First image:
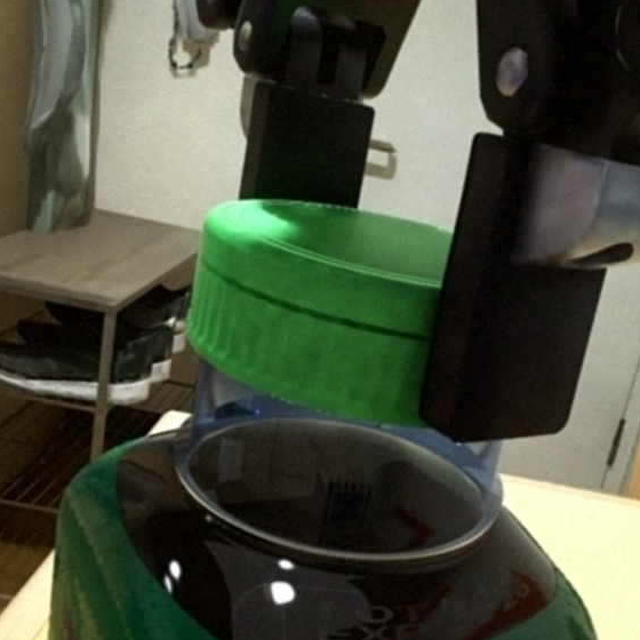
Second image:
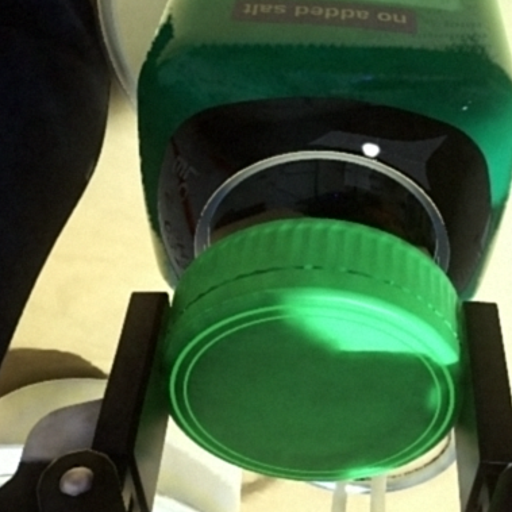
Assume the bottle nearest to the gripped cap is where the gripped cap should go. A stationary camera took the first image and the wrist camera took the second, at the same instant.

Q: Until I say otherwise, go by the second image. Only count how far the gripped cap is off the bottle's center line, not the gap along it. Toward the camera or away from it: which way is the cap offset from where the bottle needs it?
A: Away

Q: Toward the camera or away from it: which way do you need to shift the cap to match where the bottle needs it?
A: Toward
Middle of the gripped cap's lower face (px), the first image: (371, 351)
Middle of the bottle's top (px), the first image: (344, 452)
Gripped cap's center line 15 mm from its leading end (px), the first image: (388, 263)
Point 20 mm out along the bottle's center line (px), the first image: (366, 343)
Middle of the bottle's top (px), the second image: (321, 261)
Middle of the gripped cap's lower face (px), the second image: (317, 327)
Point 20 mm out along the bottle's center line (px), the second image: (317, 329)
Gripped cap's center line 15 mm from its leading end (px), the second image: (313, 386)
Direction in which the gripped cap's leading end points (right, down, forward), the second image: [0.02, -0.69, 0.73]
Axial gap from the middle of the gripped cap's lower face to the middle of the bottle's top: 19 mm
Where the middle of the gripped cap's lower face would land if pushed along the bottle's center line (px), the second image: (321, 265)
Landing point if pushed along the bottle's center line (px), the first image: (350, 452)
